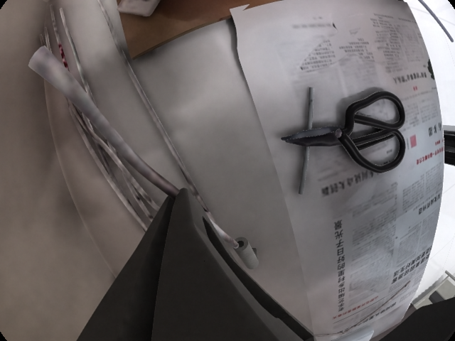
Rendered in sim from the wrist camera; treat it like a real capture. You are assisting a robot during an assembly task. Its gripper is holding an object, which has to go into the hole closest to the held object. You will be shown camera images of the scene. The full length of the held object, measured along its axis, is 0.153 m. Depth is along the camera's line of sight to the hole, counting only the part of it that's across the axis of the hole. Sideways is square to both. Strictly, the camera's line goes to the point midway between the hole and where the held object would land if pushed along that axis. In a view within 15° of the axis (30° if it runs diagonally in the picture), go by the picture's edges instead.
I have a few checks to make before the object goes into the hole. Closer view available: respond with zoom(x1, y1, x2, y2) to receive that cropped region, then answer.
zoom(200, 190, 300, 290)
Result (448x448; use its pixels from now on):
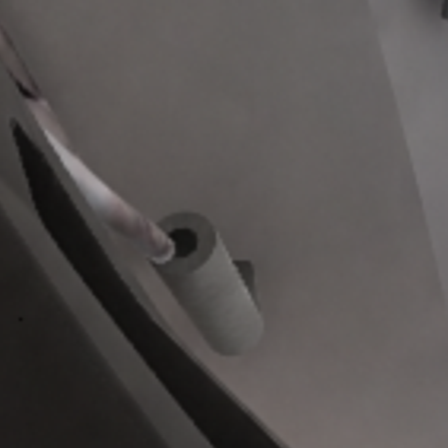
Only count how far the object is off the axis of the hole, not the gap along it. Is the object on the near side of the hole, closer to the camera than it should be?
Yes
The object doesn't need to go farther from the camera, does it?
Yes, it does.
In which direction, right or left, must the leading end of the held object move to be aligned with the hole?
right
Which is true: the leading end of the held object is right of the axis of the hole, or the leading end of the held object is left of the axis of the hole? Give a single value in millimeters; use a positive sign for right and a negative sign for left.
-3.5
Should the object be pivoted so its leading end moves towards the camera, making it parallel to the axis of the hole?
yes
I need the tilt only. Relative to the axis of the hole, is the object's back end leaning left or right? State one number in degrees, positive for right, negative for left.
-8
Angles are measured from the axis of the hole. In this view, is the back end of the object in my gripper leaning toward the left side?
Yes
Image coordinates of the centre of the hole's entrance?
(180, 242)
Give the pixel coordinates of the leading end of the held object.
(161, 249)
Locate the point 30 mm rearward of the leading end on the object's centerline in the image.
(94, 200)
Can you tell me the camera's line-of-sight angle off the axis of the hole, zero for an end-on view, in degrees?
31 degrees
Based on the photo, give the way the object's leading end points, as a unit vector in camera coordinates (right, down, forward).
[0.35, 0.56, 0.75]
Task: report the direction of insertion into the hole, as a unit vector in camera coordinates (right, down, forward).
[0.31, 0.73, 0.62]
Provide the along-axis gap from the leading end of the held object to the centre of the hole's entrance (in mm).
4.0 mm
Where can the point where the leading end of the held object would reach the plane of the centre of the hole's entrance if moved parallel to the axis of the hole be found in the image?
(167, 259)
